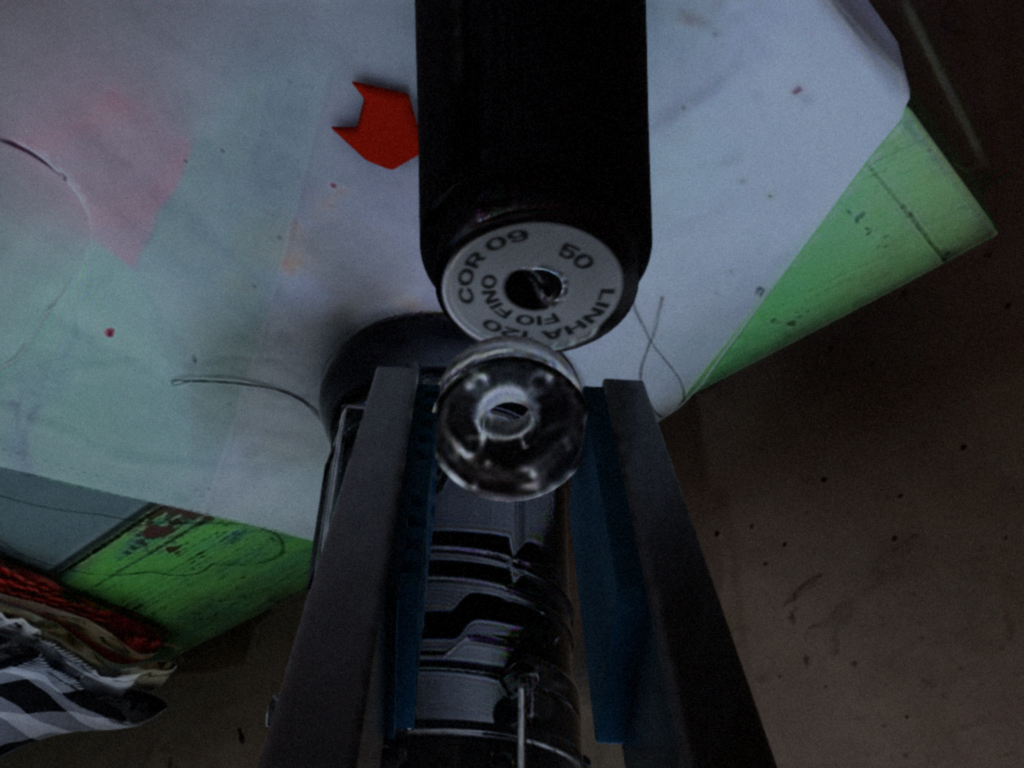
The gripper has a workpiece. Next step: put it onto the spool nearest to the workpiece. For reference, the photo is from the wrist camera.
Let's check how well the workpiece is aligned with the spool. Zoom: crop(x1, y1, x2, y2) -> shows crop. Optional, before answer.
crop(270, 100, 730, 560)
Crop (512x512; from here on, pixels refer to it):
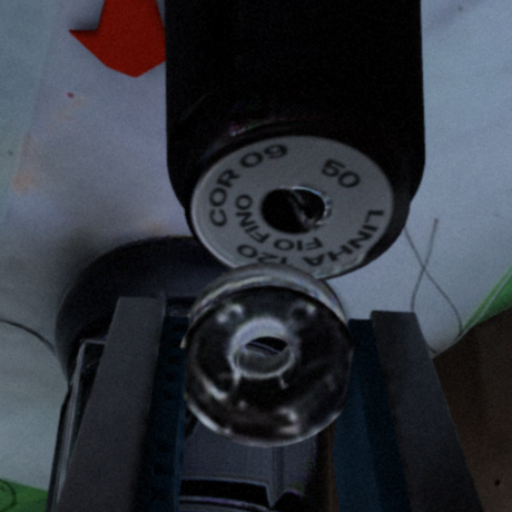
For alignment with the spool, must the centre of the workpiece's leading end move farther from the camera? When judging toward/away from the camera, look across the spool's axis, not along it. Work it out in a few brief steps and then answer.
Leading end at (265, 335), spool at (296, 209)
Gap along the axis ≈ 20.8 mm
Pushed straight on, it lands at (266, 221)
Its miss has a component of 11.6 px farther from the camera
Scale that way ≈ 5.02 px/mm
Offset = 11.6 / 5.02 = 2.3 mm
=> no
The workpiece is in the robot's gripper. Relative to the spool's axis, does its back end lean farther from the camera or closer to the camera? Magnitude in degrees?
25° closer
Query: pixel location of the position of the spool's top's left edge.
(183, 209)
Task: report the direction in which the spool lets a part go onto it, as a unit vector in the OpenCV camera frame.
[0.01, -0.77, 0.64]
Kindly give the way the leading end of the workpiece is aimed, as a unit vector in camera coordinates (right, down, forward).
[-0.03, -0.42, 0.91]
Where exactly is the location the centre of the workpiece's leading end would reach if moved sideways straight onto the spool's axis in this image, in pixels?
(298, 324)
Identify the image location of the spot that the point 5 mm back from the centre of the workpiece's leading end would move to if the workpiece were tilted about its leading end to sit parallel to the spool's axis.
(265, 366)
